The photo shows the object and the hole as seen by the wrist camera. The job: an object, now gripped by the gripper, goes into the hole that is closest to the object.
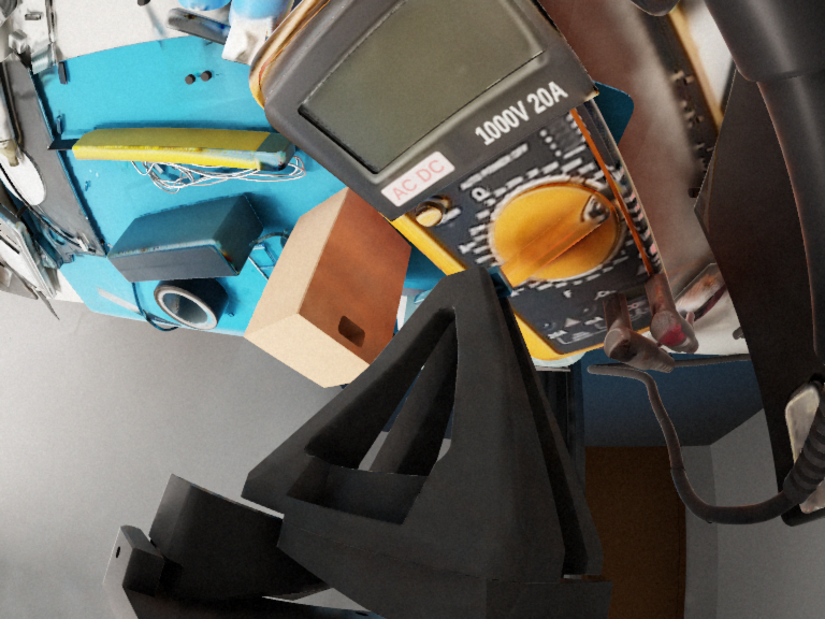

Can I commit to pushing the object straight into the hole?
No. Turn the object 10° counterclockwise, as seen from its back end. Then slide it straight in.
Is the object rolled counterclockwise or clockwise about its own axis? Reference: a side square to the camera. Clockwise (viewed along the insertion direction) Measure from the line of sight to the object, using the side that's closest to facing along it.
Counterclockwise
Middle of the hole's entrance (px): (352, 331)
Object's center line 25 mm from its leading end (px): (493, 283)
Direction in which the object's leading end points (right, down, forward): [-0.78, 0.28, 0.56]
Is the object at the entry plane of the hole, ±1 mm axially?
No
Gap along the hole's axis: 31.4 mm
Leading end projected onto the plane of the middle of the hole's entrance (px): (350, 331)
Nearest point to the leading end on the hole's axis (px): (422, 309)
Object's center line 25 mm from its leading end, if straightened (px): (493, 285)
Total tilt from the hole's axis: 1°
